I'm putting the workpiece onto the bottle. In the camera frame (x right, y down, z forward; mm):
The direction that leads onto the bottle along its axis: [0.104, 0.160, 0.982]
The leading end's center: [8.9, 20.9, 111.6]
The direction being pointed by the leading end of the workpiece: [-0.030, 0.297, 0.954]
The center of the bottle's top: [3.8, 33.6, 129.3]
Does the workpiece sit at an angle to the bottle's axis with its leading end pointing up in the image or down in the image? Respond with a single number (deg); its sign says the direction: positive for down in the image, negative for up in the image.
8
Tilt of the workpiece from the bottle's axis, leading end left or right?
Left
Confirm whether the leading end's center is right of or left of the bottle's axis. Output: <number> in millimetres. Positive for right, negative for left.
7.2
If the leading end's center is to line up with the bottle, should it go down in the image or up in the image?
Down
